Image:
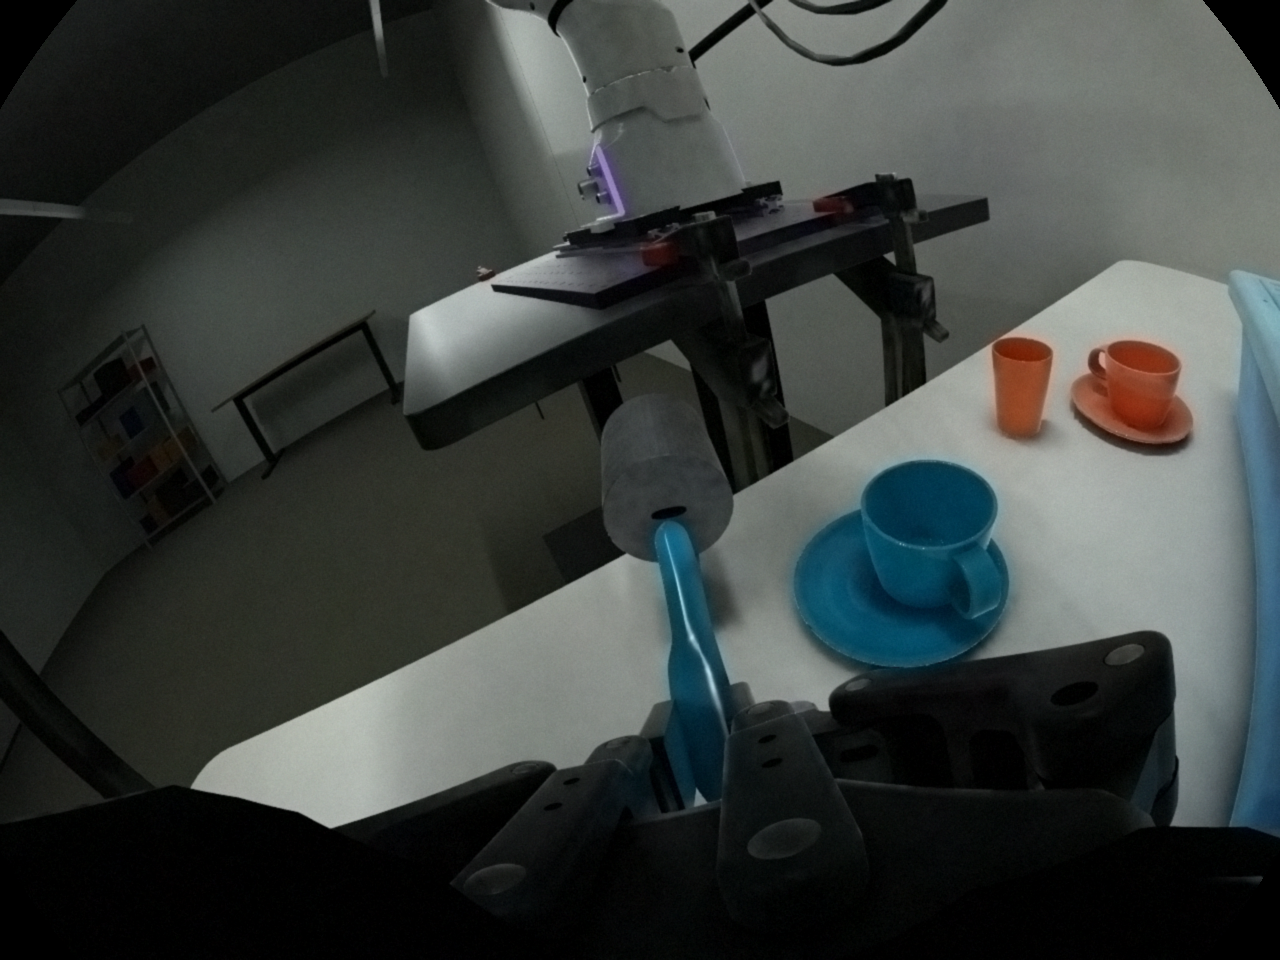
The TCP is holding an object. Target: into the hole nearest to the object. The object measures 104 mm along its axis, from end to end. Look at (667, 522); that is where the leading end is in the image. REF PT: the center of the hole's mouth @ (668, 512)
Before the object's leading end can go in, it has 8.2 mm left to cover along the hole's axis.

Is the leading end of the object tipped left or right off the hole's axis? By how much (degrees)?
Left, 1°
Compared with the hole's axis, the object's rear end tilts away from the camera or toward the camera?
Away
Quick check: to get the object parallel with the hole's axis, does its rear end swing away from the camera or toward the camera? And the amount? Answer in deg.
Toward, 12°
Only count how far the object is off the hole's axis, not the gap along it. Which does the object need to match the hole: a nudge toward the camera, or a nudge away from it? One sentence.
It needs a nudge away from the camera.
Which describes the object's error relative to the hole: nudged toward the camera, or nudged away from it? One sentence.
It's nudged toward the camera.
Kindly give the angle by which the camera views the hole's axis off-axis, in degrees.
36°
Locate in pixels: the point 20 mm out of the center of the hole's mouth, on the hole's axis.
(676, 547)
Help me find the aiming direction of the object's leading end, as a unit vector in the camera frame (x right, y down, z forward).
[-0.13, -0.67, 0.73]
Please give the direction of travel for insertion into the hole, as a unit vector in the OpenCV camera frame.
[-0.07, -0.51, 0.85]
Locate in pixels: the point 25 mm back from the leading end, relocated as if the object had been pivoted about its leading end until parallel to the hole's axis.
(677, 570)
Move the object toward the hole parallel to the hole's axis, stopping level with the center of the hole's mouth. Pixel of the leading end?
(664, 509)
